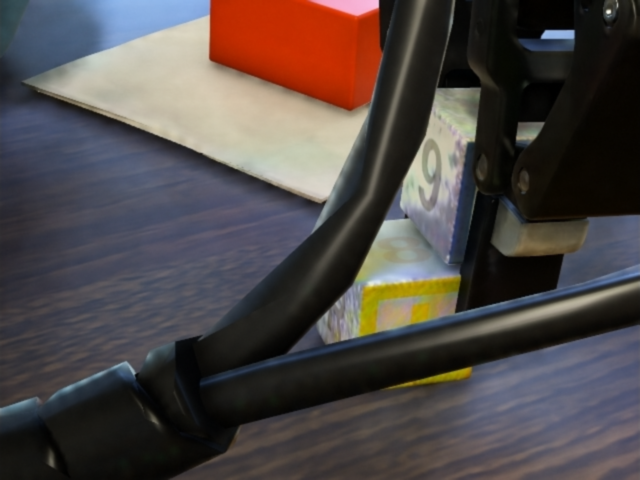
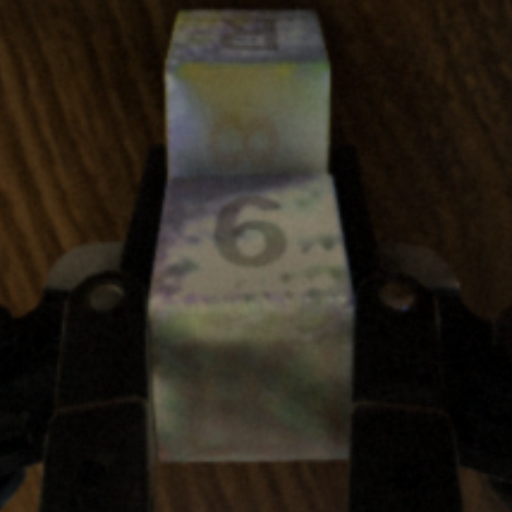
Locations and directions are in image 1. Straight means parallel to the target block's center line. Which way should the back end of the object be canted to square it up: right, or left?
It should be canted left.
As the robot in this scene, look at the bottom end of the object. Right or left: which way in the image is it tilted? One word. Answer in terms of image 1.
left
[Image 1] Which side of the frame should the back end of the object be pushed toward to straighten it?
Left
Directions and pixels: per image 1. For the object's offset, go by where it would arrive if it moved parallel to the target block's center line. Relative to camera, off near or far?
Far
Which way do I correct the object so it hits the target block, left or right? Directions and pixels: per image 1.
left
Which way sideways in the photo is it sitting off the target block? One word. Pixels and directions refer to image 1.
right
